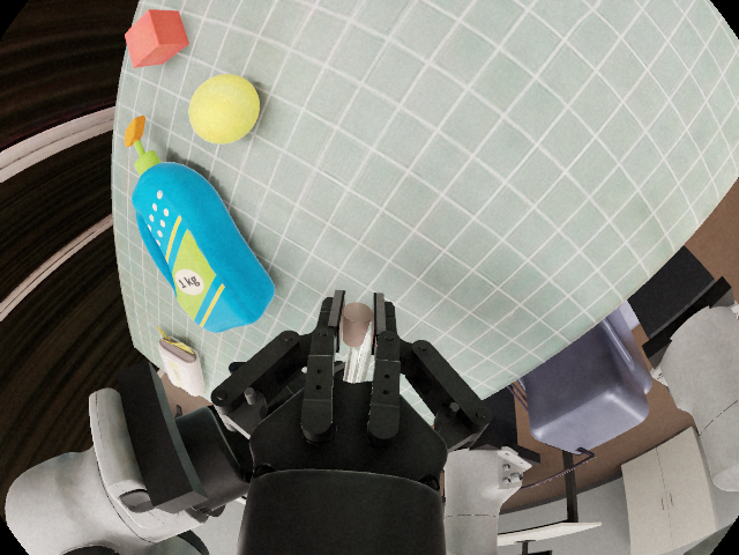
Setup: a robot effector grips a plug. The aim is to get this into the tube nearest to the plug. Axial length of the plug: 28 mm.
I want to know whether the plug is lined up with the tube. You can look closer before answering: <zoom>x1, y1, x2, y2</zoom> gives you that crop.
<zoom>300, 270, 420, 390</zoom>
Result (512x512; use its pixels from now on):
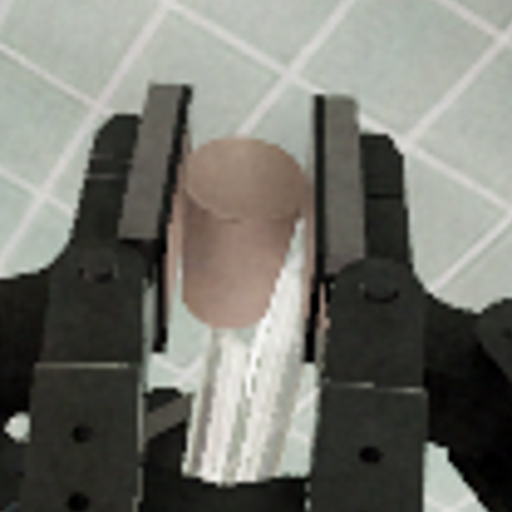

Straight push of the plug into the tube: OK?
Not yet. Swing the plug's tail end 3° nearer to the camera, pivoting on its leading end. Shift the plug 6.8 mm to the right and 3.2 mm further from the camera. Then guide it straight in.

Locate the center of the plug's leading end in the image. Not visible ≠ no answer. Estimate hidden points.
(226, 296)

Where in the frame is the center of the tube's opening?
(265, 306)

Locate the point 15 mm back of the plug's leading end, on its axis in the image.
(236, 234)

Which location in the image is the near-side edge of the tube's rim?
(258, 344)

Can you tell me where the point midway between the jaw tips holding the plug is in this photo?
(247, 164)

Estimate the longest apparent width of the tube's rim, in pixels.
98

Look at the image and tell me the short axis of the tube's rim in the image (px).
75

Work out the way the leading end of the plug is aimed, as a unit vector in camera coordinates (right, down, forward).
[-0.14, 0.80, 0.58]

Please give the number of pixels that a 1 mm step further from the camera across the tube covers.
4.5

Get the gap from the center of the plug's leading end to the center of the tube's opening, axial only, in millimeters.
4.5

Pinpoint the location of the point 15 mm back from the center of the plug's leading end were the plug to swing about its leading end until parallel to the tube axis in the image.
(236, 237)

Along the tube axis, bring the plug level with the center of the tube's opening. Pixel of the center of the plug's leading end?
(223, 313)
